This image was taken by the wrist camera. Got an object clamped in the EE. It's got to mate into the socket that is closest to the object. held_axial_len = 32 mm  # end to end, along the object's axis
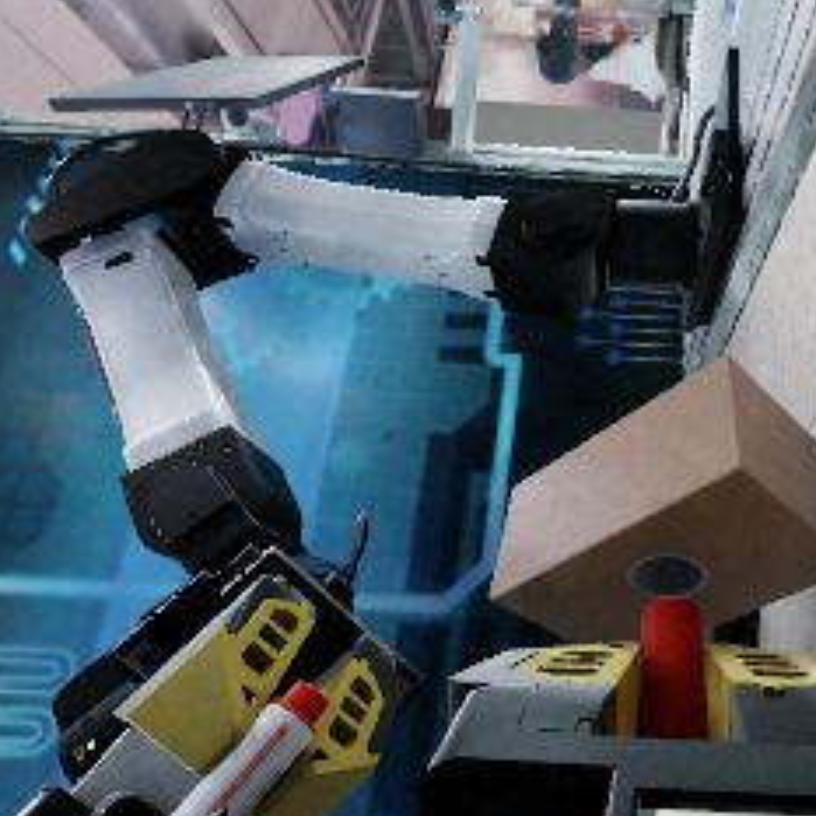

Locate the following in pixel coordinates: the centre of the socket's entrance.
(667, 576)
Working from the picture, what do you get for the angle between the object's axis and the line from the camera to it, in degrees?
56°
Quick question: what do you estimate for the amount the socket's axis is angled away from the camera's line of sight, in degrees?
58°
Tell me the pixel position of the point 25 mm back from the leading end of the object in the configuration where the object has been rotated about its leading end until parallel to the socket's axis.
(675, 722)
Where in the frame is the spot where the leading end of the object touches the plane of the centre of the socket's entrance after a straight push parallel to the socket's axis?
(673, 580)
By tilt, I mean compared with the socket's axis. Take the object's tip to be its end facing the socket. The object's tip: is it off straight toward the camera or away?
Away, by 5°.
